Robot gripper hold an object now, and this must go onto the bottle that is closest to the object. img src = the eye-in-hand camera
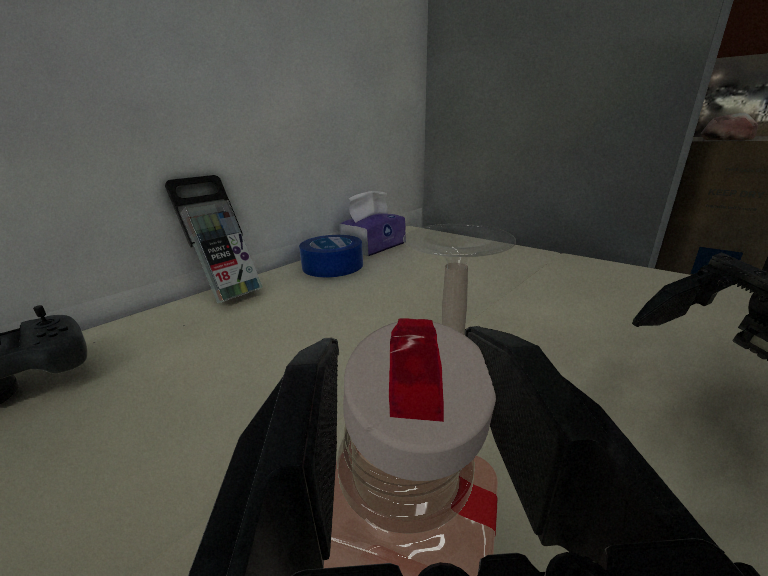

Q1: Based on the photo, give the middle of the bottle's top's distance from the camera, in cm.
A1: 11.1 cm

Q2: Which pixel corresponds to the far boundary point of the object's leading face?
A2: (416, 345)

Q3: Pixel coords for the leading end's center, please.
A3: (416, 403)

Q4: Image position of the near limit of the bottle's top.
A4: (404, 479)

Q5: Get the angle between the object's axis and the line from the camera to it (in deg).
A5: 29

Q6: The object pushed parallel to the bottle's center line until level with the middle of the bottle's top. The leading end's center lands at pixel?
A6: (416, 426)

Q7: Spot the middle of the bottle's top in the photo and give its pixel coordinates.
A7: (404, 424)

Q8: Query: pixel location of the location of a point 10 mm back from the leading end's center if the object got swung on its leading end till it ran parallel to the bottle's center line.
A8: (416, 374)

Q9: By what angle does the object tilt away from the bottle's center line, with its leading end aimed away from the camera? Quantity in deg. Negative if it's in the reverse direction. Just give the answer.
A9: 19

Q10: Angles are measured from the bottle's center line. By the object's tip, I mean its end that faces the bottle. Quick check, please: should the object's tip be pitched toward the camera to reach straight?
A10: Yes

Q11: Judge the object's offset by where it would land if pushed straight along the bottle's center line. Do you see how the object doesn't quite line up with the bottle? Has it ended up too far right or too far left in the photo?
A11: It's ended up too far right.

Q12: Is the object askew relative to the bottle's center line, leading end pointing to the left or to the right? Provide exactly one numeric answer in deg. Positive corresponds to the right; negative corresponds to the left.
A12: -3

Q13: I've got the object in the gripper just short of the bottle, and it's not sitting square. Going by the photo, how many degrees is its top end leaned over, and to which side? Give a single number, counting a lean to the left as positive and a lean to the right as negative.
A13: -3°

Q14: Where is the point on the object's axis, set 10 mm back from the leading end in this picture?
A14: (418, 383)

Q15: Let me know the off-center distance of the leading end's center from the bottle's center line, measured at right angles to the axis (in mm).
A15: 3.3

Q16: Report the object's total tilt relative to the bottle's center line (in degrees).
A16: 19
